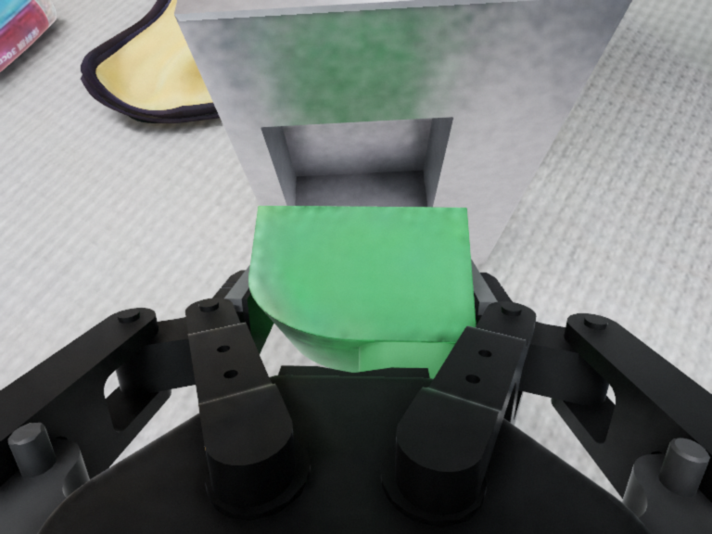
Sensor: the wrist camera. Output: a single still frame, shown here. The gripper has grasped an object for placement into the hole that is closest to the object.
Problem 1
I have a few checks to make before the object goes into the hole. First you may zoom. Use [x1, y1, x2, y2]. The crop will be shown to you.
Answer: [140, 0, 580, 440]
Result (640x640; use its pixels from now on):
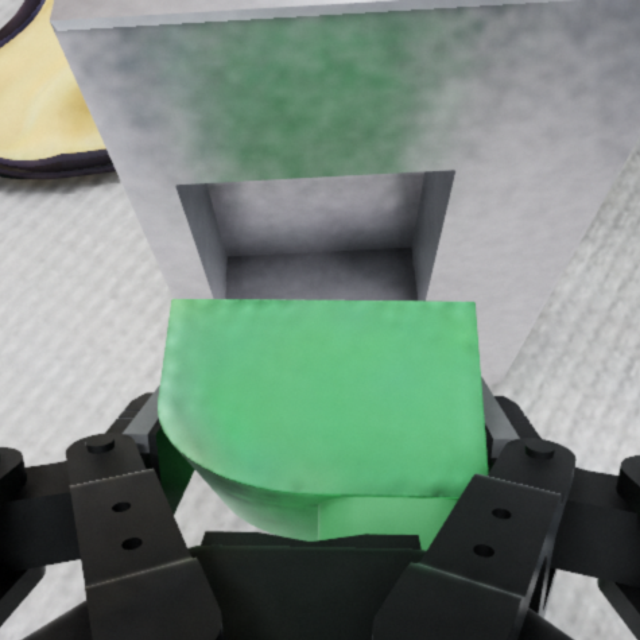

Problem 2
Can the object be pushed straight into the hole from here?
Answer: No. Swing the object's back end 4° to the right and 3° nearer to the camera, pivoting on its leading end. Shift the object 1.0 mm nearer to the camera. Then slide it straight in.

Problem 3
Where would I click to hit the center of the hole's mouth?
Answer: (319, 264)

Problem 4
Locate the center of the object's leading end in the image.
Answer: (324, 362)

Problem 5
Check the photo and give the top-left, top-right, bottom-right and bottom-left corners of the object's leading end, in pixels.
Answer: (170, 297), (475, 300), (430, 407), (224, 404)

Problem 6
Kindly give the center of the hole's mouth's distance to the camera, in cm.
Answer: 16.9 cm

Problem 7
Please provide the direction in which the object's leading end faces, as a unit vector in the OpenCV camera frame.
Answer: [0.03, -0.93, 0.37]

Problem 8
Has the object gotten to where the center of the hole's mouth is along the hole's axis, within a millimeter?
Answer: no

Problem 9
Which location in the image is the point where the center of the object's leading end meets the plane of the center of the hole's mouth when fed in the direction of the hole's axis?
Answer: (320, 266)
